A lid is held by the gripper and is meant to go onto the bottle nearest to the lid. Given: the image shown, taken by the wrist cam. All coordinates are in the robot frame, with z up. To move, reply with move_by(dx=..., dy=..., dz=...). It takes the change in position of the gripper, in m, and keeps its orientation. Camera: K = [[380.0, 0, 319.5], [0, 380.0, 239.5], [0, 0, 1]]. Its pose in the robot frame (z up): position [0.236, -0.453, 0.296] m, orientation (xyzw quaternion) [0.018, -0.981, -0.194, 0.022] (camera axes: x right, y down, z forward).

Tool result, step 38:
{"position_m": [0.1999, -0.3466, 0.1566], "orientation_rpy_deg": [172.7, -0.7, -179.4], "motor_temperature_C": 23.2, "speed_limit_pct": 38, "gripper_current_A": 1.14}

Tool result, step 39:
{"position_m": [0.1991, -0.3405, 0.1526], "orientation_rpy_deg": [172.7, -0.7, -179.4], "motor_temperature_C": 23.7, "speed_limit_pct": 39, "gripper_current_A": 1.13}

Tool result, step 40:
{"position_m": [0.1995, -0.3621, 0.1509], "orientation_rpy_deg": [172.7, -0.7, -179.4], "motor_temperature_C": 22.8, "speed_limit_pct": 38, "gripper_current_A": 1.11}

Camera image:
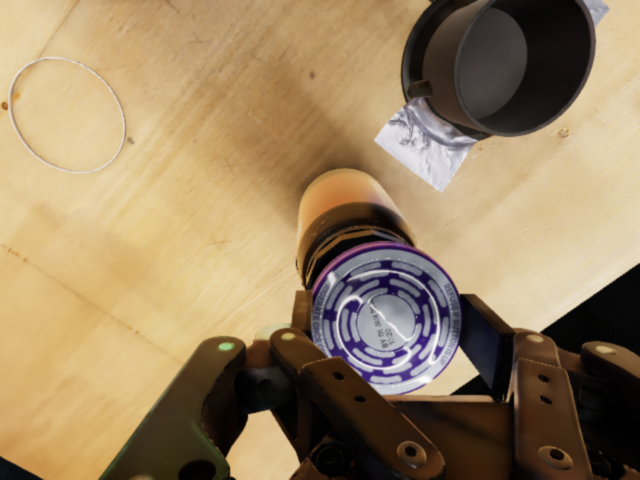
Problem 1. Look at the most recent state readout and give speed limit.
38%
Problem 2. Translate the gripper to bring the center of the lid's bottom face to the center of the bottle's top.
move_by(dx=0.0032, dy=0.0016, dz=-0.0264)
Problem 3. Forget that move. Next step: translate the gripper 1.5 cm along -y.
move_by(dx=0.0000, dy=-0.0150, dz=0.0000)
